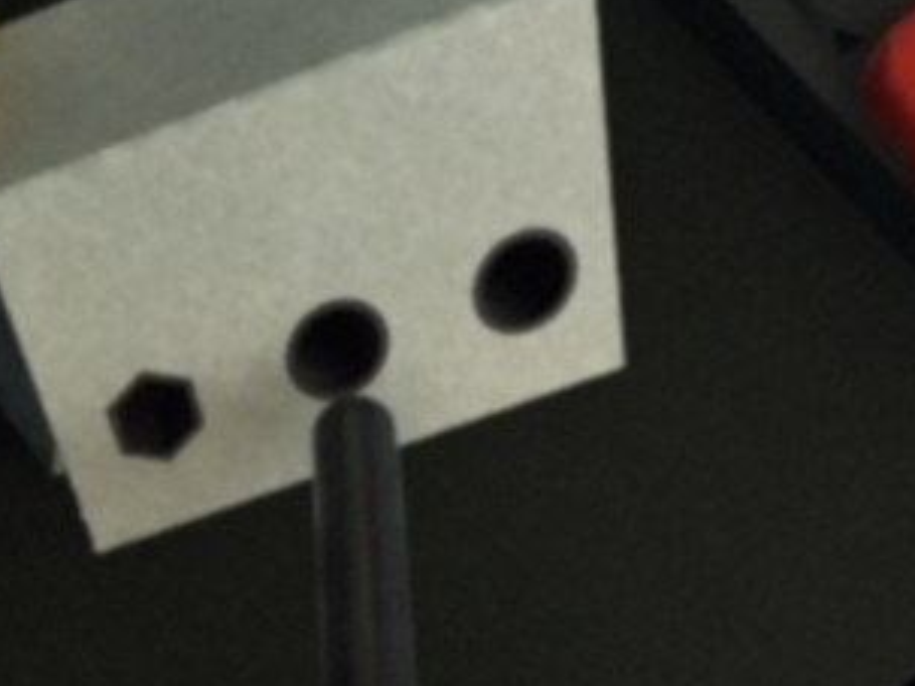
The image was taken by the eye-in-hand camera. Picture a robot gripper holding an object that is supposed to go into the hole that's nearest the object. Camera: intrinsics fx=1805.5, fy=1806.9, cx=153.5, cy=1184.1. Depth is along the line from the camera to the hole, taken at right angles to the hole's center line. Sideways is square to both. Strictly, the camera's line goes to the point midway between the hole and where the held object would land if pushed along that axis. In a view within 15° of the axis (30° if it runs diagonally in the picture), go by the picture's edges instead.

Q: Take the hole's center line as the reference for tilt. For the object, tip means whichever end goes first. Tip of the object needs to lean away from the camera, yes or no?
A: Yes

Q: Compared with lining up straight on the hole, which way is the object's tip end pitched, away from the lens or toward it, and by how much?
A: Toward the lens, 9.4°

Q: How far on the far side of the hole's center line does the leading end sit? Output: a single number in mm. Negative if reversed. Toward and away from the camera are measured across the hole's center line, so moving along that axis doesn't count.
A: +2.0

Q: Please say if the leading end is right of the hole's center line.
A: No

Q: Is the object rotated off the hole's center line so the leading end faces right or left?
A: Right

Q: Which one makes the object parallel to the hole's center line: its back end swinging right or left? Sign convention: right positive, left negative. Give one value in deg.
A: +13.6

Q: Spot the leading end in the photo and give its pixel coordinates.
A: [352, 416]

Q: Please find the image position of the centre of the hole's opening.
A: [337, 350]

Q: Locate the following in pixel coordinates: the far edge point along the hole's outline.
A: [352, 387]

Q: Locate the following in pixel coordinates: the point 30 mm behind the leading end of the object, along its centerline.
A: [365, 620]

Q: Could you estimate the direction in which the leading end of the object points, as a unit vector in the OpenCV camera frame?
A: [0.00, -0.92, 0.38]

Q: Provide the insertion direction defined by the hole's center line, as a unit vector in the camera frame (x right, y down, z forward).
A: [-0.15, -0.79, 0.59]

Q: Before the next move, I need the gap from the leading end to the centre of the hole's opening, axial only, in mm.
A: 10.6 mm

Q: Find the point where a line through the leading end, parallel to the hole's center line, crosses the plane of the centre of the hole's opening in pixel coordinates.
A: [333, 369]
